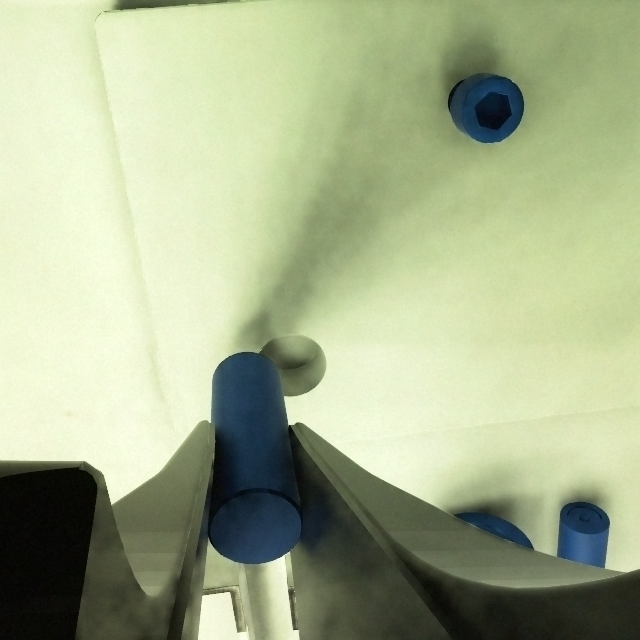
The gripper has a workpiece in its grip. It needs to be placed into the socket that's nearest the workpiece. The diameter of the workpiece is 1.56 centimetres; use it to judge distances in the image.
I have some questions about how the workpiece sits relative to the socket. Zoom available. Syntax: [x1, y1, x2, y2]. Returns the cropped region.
[70, 350, 360, 640]
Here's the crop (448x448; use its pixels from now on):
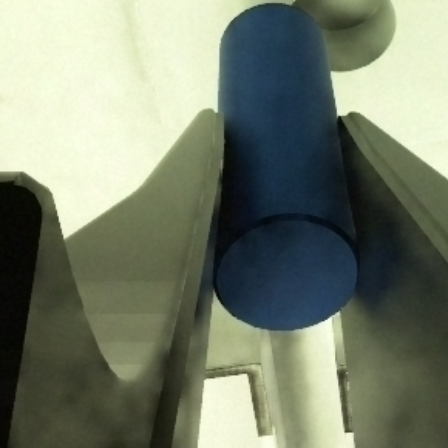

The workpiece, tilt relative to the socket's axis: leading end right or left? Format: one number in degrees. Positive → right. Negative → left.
-1.2

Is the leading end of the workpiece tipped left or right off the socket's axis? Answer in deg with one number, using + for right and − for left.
-1.2

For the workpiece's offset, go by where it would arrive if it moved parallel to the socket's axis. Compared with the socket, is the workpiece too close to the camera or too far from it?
Too close

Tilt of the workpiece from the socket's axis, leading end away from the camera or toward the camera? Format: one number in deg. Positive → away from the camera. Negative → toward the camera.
1.1

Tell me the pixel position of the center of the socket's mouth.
(342, 24)

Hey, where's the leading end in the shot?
(273, 48)

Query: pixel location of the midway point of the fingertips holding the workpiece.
(272, 135)

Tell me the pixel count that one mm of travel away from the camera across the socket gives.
5.5

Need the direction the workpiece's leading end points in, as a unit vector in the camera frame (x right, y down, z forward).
[-0.13, -0.40, 0.91]

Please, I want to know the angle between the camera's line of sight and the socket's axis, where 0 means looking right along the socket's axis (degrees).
29.2 deg

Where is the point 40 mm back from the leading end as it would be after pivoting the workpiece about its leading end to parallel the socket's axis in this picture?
(277, 227)

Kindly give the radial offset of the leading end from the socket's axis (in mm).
11.1 mm
